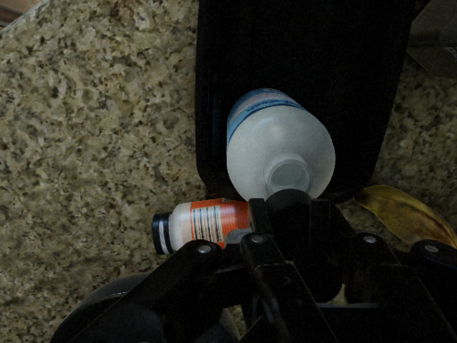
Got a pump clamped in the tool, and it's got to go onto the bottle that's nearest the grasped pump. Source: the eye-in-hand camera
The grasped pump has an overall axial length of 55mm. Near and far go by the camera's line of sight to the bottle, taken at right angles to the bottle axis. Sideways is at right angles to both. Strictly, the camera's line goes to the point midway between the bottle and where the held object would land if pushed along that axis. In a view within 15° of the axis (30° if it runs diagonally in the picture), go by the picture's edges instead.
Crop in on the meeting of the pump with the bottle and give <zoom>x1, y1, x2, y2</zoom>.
<zoom>160, 120, 360, 320</zoom>
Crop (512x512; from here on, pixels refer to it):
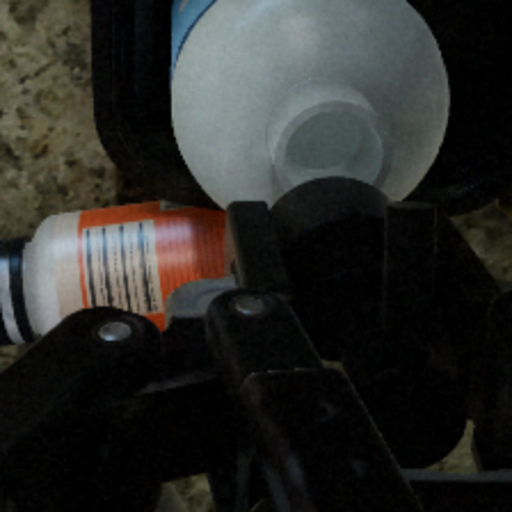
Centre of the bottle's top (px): (333, 157)
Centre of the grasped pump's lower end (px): (331, 244)
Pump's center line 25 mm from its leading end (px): (358, 310)
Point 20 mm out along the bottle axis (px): (352, 195)
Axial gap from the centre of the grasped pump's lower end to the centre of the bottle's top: 19.1 mm
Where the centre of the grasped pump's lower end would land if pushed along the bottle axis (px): (315, 204)
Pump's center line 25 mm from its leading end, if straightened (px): (357, 312)
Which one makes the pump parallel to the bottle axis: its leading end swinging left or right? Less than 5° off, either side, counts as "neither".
neither
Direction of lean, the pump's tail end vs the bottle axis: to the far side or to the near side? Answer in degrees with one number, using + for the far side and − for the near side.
-1
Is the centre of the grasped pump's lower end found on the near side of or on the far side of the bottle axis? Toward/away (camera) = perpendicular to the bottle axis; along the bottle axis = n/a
Far side
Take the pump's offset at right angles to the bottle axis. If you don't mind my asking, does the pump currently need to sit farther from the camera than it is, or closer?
closer
